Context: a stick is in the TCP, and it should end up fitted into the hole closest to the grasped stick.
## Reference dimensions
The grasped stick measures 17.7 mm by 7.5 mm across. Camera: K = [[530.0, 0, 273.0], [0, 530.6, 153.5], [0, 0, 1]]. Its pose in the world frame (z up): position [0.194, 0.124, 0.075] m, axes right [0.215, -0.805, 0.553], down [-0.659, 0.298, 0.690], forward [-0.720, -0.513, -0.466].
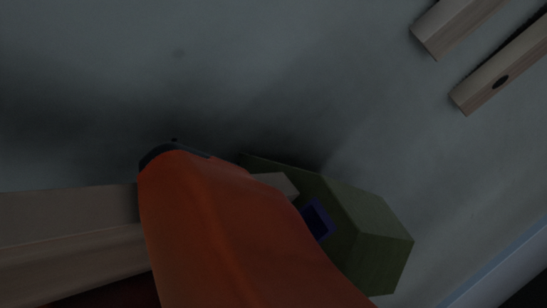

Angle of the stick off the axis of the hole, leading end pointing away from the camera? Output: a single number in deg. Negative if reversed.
7

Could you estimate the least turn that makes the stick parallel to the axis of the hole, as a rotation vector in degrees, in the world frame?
[-9, 7, -3]

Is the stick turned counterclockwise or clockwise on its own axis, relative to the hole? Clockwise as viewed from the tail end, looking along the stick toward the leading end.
Counterclockwise

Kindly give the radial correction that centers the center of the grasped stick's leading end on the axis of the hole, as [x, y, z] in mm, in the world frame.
[-1.3, 1.1, 9.9]

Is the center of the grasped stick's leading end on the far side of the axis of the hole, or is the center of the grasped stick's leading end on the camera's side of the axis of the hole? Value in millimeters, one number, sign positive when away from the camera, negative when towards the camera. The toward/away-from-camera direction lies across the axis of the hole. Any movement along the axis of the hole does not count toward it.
6.4

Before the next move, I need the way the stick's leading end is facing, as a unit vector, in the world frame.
[-0.57, -0.79, -0.20]
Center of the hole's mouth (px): (292,239)
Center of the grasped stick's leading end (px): (268,204)
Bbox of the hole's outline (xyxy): [258, 204, 329, 275]
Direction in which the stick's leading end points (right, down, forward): [0.40, 0.00, 0.91]
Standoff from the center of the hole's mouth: 4.0 mm
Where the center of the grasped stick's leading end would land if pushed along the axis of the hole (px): (275,206)
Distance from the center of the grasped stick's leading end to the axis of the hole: 10.1 mm
